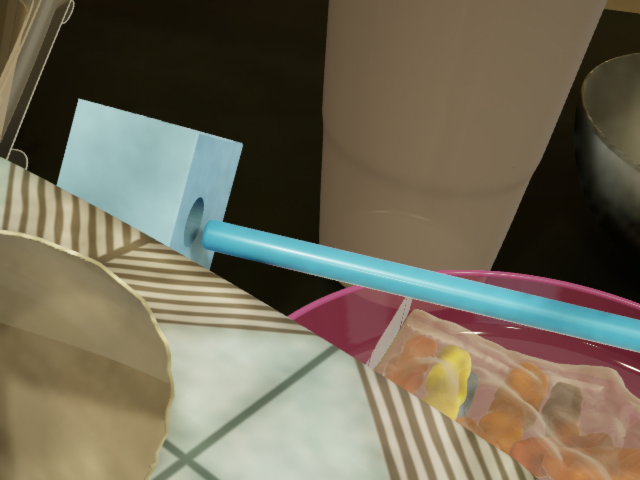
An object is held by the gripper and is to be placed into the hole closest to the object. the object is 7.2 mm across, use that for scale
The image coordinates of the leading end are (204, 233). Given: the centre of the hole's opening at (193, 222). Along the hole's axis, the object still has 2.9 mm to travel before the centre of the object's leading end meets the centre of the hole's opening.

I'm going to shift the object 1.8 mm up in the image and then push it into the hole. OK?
Not yet. Swing the object's back end 3° down in the image and 4° toward the camera, pivoting on its leading end. Then make that move, and guide it straight in.
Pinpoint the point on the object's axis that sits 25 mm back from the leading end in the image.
(308, 257)
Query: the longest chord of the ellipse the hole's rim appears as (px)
52
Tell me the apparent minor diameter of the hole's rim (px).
14
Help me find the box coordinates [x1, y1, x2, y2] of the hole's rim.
[183, 197, 203, 247]
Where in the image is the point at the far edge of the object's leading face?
(207, 234)
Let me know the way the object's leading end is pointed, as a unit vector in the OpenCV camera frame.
[-0.97, -0.23, 0.08]
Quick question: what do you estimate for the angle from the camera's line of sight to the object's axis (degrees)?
79
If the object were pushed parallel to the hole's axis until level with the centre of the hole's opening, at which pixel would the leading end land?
(193, 230)
